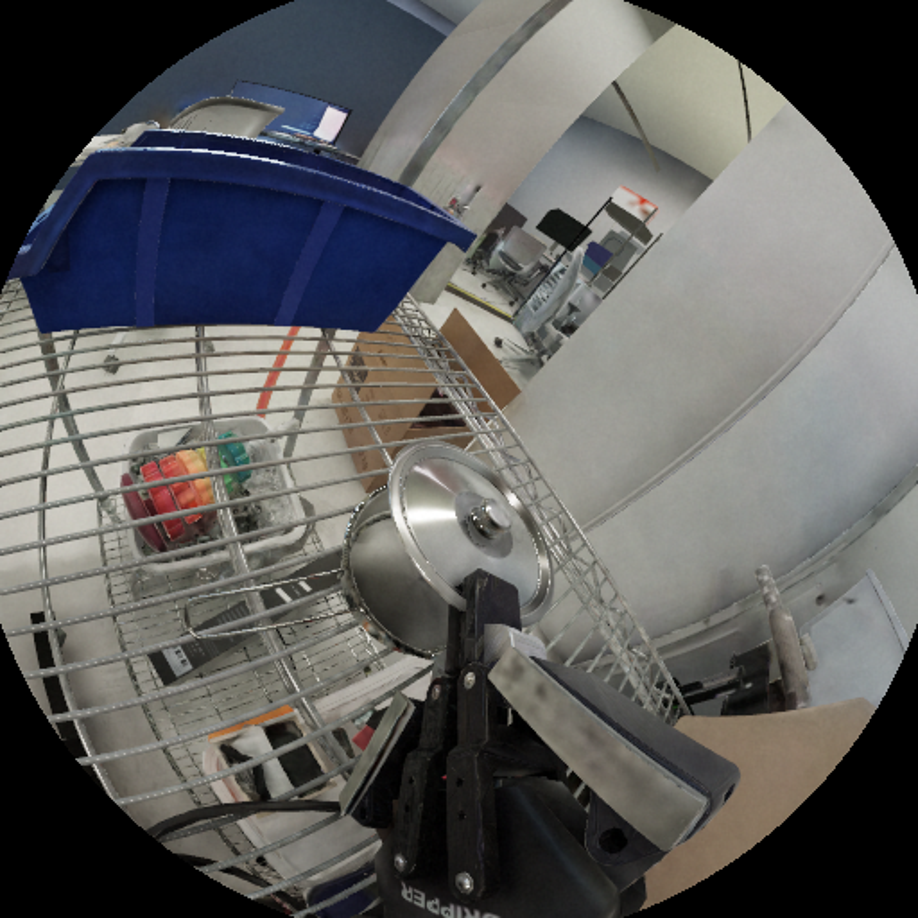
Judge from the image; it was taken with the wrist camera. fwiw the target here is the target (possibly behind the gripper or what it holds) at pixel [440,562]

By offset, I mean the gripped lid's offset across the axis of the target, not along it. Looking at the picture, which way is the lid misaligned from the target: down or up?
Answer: Up

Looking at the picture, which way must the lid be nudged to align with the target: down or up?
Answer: Down

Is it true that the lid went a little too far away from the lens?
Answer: Yes

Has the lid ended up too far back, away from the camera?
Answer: Yes

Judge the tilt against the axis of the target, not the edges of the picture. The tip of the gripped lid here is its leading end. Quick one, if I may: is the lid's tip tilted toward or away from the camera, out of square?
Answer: Toward
